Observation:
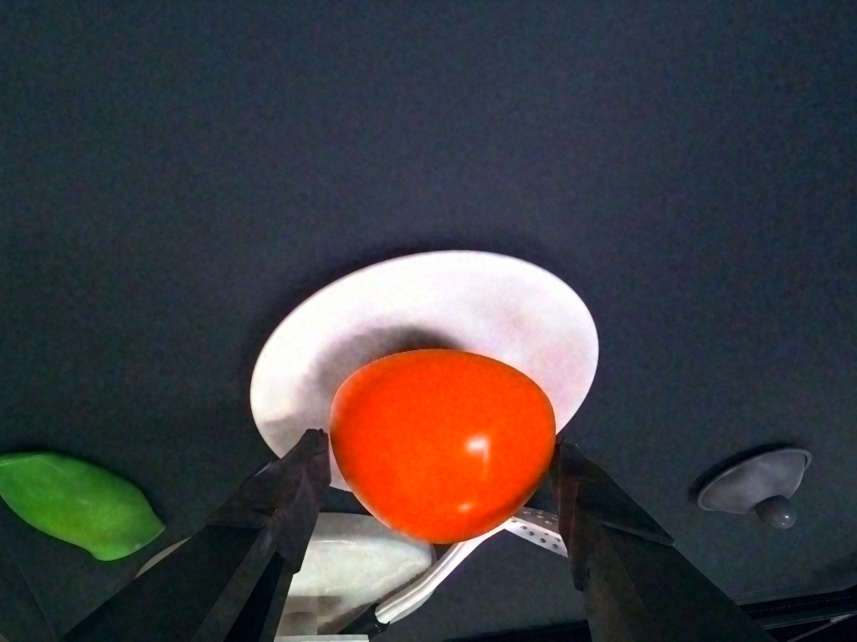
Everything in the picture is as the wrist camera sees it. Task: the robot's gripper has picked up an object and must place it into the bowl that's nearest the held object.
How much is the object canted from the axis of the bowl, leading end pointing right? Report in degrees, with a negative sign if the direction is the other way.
14

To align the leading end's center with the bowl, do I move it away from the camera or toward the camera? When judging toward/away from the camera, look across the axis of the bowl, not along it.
away

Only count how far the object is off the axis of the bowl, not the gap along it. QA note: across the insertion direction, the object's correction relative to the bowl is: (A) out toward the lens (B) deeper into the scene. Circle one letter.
B
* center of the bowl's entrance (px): [434, 402]
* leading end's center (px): [441, 425]
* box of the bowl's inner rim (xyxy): [269, 271, 585, 485]
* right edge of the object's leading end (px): [554, 421]
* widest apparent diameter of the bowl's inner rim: 322 px
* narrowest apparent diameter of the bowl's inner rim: 205 px
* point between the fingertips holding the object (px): [441, 441]
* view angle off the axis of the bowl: 52 degrees
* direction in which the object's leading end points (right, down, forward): [0.06, -0.65, 0.75]
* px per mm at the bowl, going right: 3.4
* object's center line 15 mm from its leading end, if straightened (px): [453, 477]
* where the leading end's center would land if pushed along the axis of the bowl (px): [434, 393]
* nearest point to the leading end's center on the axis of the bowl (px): [442, 434]
